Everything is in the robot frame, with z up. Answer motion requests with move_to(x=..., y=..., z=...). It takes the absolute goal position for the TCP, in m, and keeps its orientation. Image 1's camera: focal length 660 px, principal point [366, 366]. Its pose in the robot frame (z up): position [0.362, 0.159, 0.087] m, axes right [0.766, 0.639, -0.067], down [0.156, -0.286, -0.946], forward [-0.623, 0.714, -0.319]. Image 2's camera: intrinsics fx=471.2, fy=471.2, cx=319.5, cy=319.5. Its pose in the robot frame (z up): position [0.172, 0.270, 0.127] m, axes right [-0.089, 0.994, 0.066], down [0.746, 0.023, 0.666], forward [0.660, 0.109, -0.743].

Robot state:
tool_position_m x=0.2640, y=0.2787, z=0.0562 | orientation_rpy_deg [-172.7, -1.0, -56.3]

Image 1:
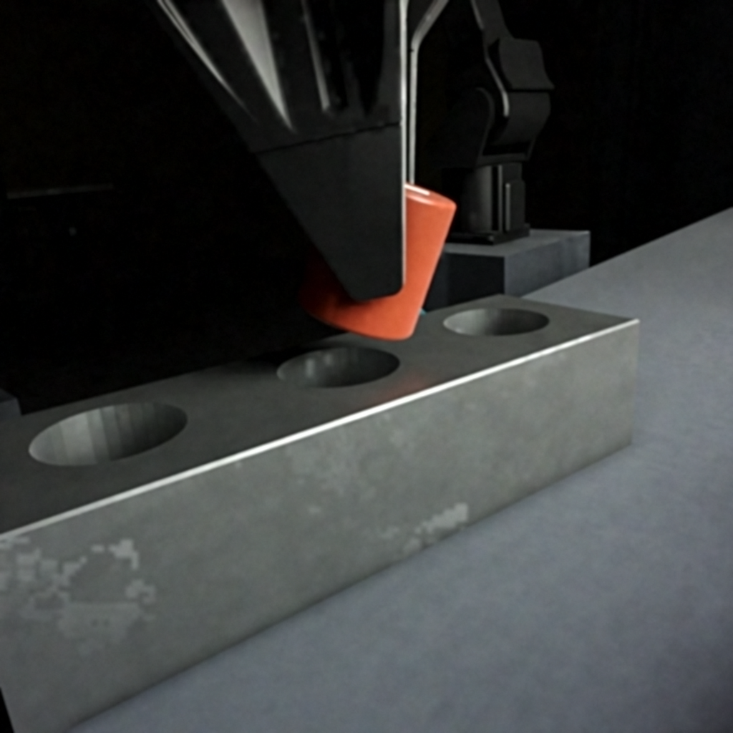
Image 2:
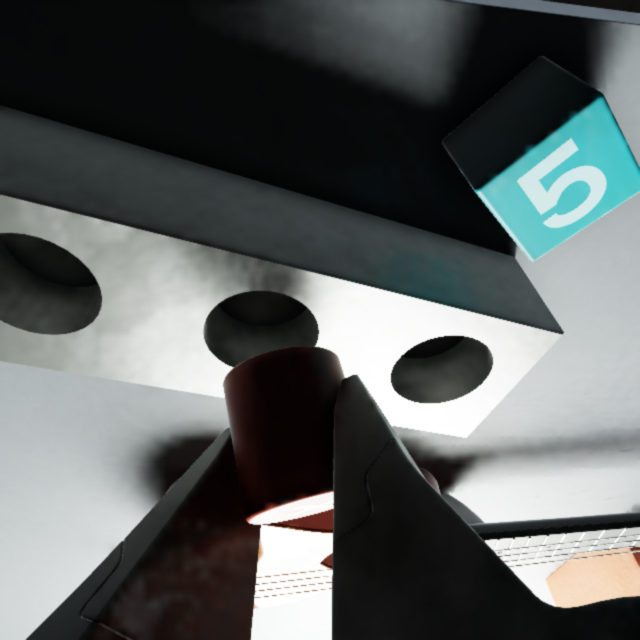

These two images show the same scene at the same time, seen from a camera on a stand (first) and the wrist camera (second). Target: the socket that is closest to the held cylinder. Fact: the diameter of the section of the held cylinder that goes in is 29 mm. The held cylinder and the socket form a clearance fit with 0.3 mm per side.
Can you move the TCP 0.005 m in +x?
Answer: move_to(x=0.2690, y=0.2787, z=0.0562)
